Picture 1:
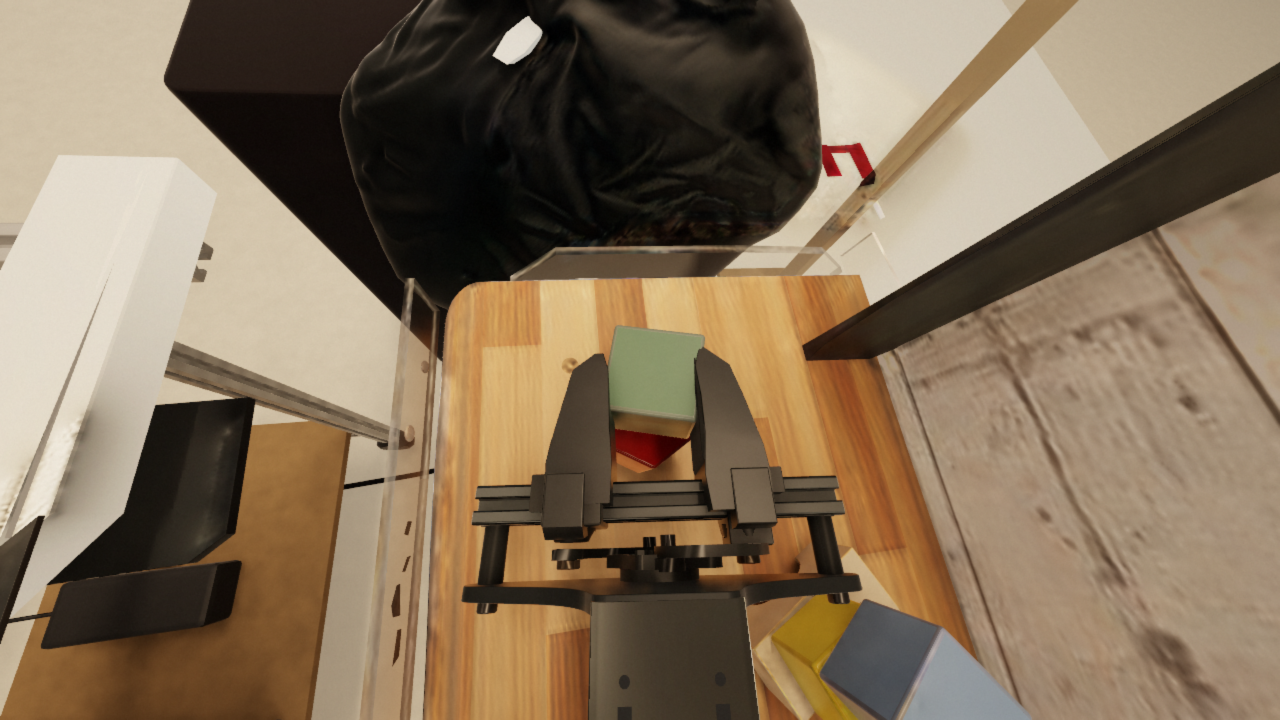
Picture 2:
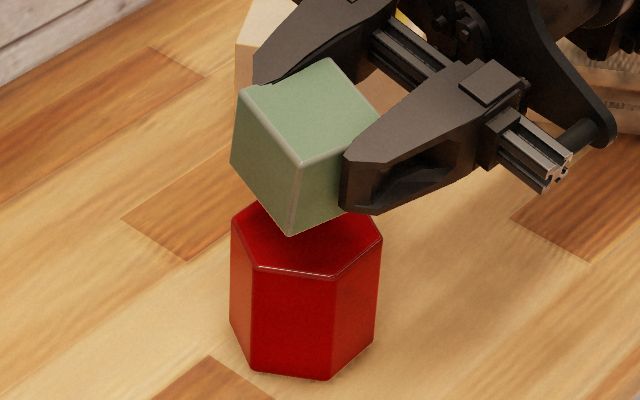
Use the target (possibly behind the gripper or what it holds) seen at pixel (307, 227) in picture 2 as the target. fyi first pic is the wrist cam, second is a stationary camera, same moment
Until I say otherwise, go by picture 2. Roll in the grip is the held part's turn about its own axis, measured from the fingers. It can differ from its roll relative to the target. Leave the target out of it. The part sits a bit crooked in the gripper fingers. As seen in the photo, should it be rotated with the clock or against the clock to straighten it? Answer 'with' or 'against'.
against

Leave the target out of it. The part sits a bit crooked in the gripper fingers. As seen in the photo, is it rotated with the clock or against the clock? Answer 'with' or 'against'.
with

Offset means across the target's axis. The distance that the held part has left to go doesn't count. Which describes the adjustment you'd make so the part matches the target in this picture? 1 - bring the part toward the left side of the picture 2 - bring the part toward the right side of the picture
2

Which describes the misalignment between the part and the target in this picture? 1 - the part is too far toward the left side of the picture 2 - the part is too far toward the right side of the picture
1

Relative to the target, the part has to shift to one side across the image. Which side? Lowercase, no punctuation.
right

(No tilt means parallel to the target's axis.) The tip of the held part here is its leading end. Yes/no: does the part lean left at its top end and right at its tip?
no

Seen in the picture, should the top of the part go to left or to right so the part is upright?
left

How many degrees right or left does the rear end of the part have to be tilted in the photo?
6° left.

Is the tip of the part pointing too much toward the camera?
No

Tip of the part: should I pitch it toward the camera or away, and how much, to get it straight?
Toward, 9°

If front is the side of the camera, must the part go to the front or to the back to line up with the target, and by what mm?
To the back, 3 mm.

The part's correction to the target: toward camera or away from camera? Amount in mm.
Away from camera, 3 mm.

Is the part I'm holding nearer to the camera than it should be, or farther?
It's nearer than it should be.
